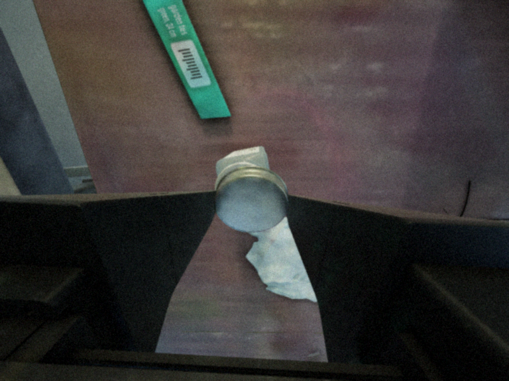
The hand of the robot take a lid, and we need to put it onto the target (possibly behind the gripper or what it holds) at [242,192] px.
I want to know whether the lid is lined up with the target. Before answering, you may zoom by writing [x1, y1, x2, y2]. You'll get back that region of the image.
[170, 130, 310, 270]
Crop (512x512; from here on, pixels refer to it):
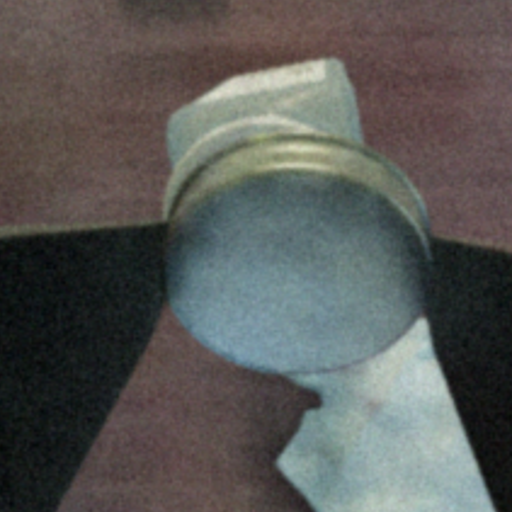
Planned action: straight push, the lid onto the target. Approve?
No. Swing the lid's back end 3° left and 16° toward the camera, pivoting on its leading end. Move the lid 6.6 mm left and 1.4 mm away from the camera. Then slide it straight on.
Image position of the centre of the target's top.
(264, 227)
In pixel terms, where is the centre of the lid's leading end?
(298, 245)
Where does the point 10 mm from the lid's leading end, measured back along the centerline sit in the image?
(296, 283)
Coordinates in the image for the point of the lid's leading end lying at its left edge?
(167, 224)
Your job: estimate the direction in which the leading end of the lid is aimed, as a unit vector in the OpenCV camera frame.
[0.02, -0.57, 0.82]
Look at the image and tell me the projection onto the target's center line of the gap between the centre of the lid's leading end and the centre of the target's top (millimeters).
9.2 mm
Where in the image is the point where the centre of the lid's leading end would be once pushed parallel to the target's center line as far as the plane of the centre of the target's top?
(300, 227)
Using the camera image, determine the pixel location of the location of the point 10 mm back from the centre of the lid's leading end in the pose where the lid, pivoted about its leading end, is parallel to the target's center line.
(296, 267)
